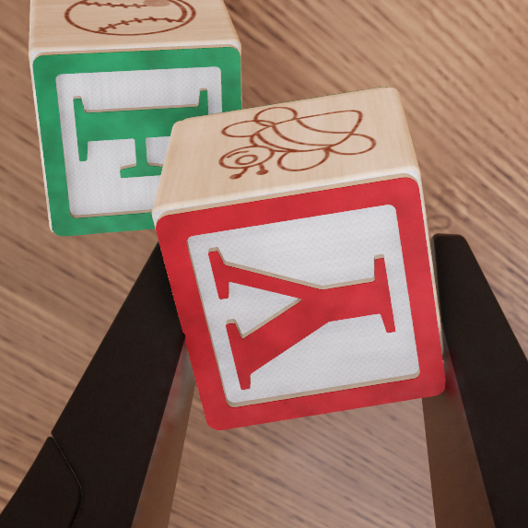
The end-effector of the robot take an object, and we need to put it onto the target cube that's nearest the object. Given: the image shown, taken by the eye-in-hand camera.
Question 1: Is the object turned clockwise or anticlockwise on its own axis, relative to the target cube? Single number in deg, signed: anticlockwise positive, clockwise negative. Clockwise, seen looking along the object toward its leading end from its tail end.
10
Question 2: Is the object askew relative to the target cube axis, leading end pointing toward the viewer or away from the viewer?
away
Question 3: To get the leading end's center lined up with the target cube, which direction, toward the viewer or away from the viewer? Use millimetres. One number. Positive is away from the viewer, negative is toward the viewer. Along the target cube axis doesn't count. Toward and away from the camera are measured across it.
-5.0
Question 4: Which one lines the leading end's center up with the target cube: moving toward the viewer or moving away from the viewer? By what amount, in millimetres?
5.0 mm toward
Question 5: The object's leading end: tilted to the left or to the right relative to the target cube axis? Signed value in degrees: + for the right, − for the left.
9
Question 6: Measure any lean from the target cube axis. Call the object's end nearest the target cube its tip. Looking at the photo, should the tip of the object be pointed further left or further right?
It should be pointed further left.
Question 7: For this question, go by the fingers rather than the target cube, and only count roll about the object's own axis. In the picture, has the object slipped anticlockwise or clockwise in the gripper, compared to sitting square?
anticlockwise
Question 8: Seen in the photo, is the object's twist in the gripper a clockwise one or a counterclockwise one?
It's a counterclockwise twist.
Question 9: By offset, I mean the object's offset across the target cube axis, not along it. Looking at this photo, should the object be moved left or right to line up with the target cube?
It should be moved left.
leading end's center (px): [304, 200]
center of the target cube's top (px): [144, 144]
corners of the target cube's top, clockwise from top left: [30, 55], [241, 45], [244, 221], [52, 238]
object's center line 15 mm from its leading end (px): [305, 251]
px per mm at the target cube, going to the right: 6.9
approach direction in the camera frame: [-0.25, -0.51, 0.82]
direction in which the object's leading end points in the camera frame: [-0.08, -0.46, 0.88]
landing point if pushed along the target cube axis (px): [278, 138]
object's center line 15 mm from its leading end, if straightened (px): [327, 256]
